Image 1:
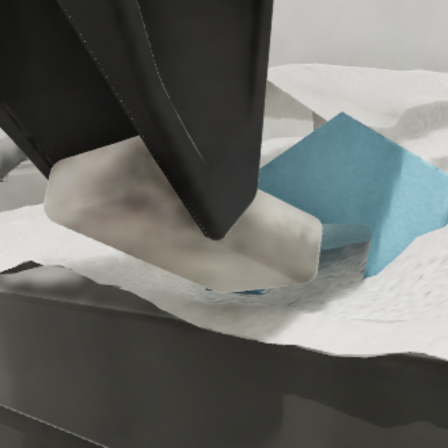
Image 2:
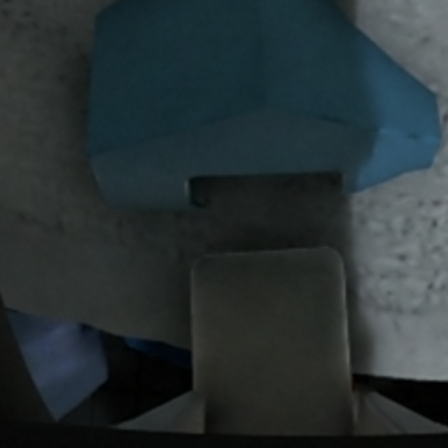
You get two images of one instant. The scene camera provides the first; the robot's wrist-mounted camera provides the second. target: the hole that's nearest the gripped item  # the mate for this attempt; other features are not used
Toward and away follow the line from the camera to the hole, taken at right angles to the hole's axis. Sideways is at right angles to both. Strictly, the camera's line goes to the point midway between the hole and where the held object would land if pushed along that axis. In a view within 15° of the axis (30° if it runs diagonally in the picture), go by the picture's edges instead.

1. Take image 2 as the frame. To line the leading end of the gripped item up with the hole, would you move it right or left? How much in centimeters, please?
0.0 cm

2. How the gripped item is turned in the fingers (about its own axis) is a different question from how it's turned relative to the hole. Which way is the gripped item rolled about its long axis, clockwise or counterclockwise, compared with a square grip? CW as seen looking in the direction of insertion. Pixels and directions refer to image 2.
counterclockwise

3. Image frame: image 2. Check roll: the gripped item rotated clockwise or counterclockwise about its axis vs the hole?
counterclockwise

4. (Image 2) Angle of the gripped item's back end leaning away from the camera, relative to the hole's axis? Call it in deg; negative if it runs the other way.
+0.3

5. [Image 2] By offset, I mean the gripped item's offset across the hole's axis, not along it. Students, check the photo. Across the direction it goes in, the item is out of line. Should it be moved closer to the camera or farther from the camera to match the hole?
Closer

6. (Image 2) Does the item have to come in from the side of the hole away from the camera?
Yes

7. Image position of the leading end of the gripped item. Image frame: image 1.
(273, 259)

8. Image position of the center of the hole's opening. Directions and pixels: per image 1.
(310, 259)

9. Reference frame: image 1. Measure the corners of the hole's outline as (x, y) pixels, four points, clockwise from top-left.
(266, 225), (374, 222), (359, 298), (252, 293)

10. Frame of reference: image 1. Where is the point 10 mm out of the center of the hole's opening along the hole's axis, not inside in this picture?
(281, 245)

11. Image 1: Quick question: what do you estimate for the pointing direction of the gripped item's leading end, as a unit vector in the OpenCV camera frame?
[0.68, 0.24, 0.69]

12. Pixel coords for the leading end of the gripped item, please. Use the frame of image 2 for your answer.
(268, 258)

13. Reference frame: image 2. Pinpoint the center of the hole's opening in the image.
(265, 190)

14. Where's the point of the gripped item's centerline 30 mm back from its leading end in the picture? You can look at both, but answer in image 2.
(275, 426)

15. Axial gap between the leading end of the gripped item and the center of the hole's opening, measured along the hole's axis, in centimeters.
1.2 cm

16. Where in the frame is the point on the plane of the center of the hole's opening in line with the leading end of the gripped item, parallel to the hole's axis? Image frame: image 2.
(265, 197)

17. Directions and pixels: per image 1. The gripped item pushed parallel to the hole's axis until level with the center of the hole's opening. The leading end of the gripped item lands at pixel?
(307, 275)
